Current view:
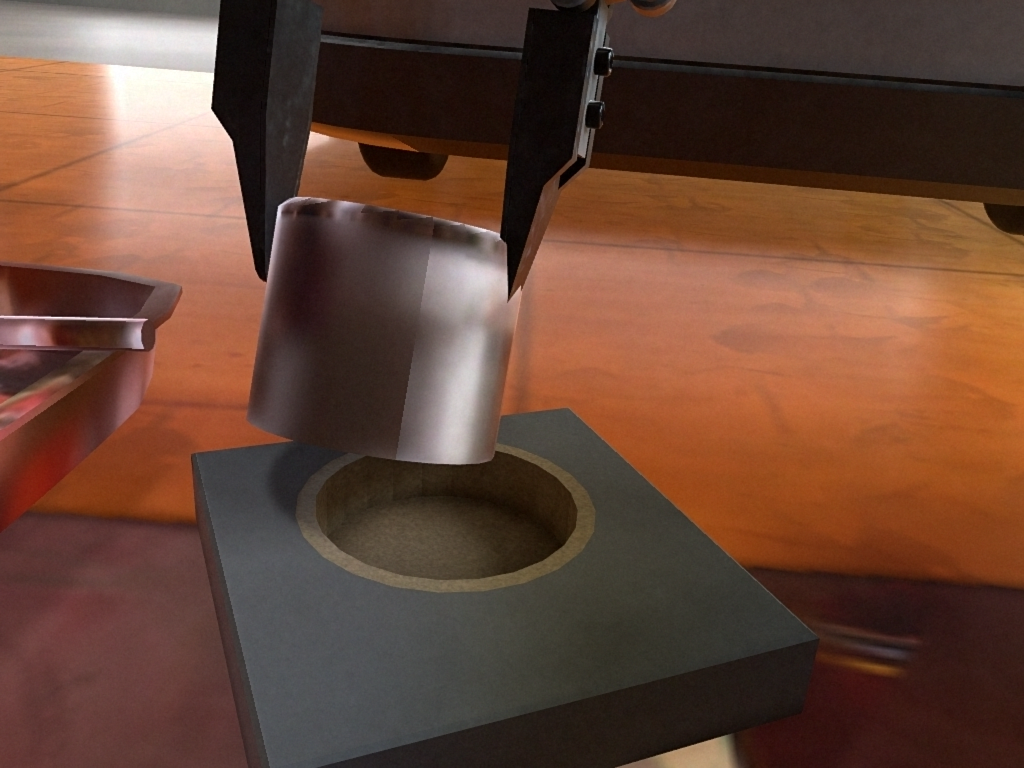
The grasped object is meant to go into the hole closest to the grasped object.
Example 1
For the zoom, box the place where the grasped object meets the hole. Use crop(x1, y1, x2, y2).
crop(170, 90, 780, 700)
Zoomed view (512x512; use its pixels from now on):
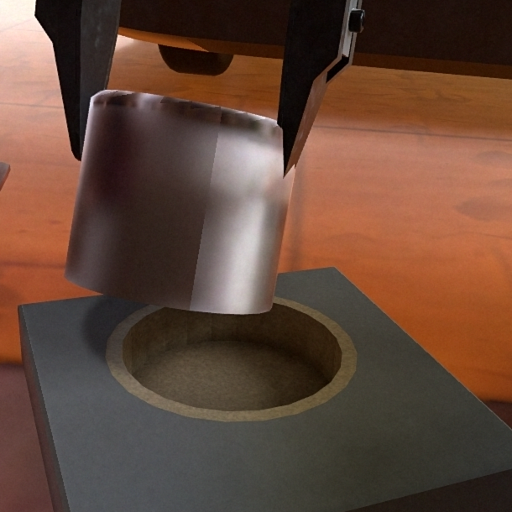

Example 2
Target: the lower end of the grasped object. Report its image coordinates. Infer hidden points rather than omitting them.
[169, 290]

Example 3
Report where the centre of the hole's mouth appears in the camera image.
[232, 346]

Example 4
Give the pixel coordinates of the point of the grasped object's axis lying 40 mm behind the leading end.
[196, 134]

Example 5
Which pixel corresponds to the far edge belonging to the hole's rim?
[230, 296]

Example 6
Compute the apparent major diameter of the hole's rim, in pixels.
221 px

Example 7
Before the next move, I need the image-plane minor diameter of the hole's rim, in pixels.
114 px

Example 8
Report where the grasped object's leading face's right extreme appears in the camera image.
[271, 306]

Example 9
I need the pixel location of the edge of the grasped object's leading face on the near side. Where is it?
[170, 307]

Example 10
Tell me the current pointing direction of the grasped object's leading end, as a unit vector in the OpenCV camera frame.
[-0.18, 0.98, 0.07]

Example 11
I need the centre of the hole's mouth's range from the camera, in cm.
19.6 cm

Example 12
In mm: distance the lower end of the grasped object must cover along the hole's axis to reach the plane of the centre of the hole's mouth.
9.3 mm

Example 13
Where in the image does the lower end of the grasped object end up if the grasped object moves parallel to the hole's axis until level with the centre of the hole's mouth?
[169, 322]

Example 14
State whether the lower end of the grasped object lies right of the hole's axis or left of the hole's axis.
Left

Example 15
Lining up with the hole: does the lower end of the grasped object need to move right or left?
Right

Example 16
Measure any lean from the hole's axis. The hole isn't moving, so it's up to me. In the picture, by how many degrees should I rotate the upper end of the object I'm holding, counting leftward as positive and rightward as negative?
8°

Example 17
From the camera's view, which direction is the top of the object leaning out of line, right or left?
Right

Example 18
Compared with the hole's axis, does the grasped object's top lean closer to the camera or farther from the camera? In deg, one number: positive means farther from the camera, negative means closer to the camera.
18

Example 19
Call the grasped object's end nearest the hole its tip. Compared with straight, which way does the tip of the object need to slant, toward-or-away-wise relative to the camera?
Away from the camera

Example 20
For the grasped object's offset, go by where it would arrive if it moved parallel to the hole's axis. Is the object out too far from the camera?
Yes

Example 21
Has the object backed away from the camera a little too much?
Yes
